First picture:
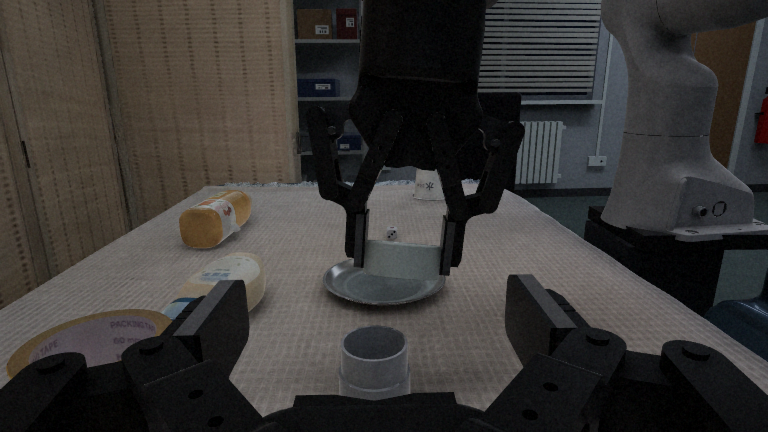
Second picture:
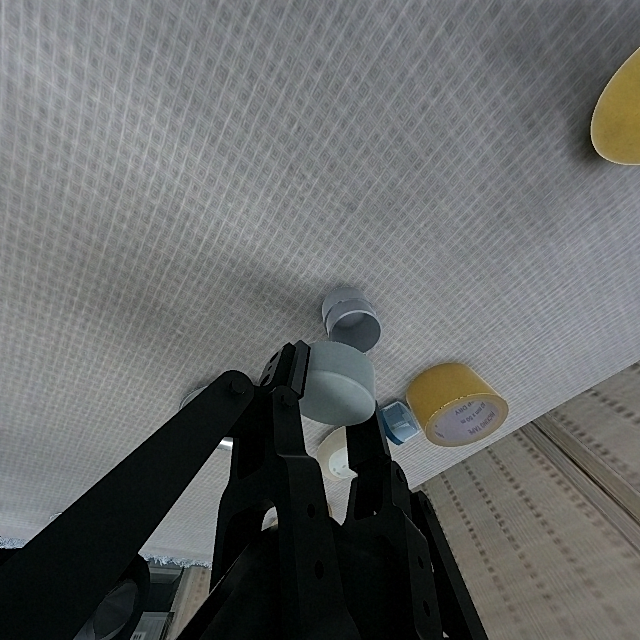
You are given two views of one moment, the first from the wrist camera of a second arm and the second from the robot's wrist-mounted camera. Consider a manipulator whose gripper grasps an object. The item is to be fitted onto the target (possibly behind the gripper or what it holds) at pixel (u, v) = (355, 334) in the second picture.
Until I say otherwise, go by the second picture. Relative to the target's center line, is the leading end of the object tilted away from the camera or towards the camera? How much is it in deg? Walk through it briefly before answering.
Leading end at x=333, y=370
20 mm back along its center line: x=327, y=399
If it were straight, that would be at x=337, y=396
The difference has a component of 2.3 px away from the camera
At about 1.28 px/mm, that's 2.3 / 1.28 = 1.8 mm
Its rear end leans asin(1.8 / 20) = 5° that way, so its leading end points towards the camera
So: towards, 5°
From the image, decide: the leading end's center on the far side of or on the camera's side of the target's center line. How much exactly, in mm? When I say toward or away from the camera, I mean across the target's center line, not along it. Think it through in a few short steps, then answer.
The second picture: leading end at x=333, y=370, target at x=355, y=334
The first picture: leading end at x=400, y=275, target at x=374, y=341
Let g be the gap along the axis, d the offset away from the second picture's camera, and s the offset to the right in the second picture
s ≈ -22.8 mm
In the second picture it looks 15.8 mm out along the axis: 0.57 g + 0.82 d + 0.1 s = 15.8
In the first picture it looks 43.2 mm out along the axis: 0.86 g + 0.29 d - 0.42 s = 43.2
Solving: g = 41.4 mm, d = -6.7 mm
So: camera's side, 6.7 mm
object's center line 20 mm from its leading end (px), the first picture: x=403, y=246
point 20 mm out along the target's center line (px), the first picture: x=373, y=314
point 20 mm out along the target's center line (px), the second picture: x=361, y=349
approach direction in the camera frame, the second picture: [-0.06, -0.47, 0.88]
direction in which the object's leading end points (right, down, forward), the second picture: [0.21, -0.60, 0.77]
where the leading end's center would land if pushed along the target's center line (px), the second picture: x=327, y=335
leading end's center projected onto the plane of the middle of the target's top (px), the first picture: x=400, y=330
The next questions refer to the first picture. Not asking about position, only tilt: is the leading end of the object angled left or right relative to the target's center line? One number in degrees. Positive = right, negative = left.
-5
